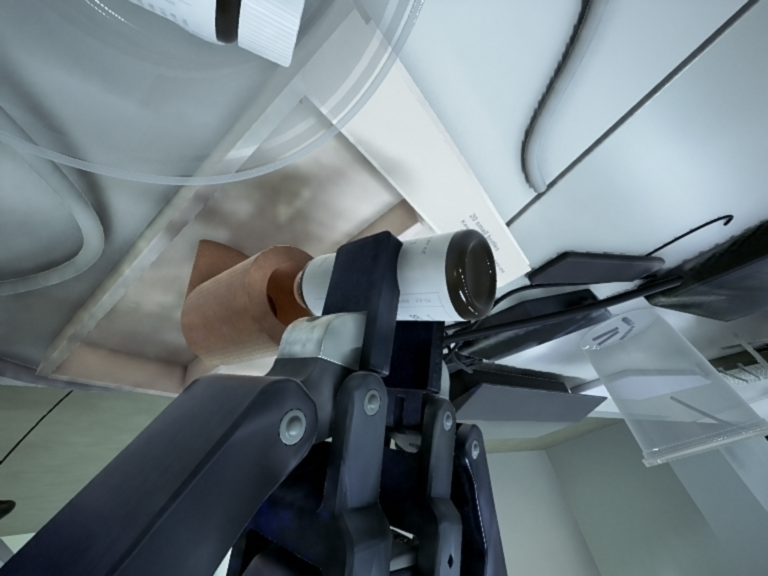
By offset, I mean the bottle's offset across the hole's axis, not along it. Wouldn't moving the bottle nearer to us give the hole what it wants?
No
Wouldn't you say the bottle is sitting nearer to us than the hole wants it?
Yes
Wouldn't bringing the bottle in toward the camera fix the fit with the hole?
No
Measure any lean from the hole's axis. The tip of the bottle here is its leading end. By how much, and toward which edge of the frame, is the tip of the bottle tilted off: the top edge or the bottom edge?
9° toward the top edge
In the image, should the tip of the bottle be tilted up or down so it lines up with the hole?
down
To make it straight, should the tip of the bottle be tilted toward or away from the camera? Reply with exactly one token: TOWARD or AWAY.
TOWARD
